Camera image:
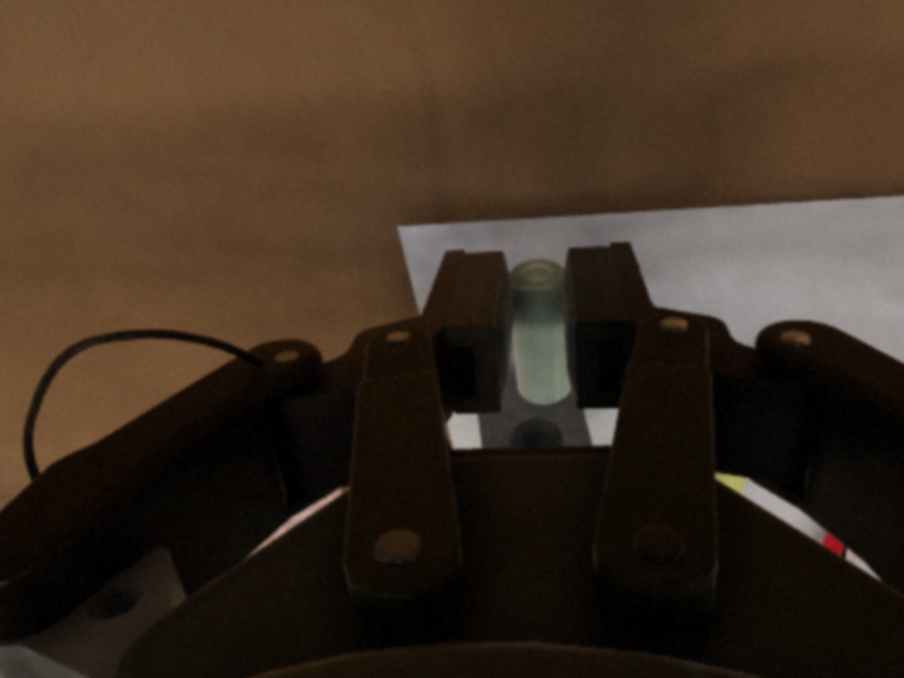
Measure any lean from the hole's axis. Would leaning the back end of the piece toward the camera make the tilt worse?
No

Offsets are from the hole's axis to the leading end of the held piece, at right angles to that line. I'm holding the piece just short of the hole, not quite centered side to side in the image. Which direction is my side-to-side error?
Rightward.
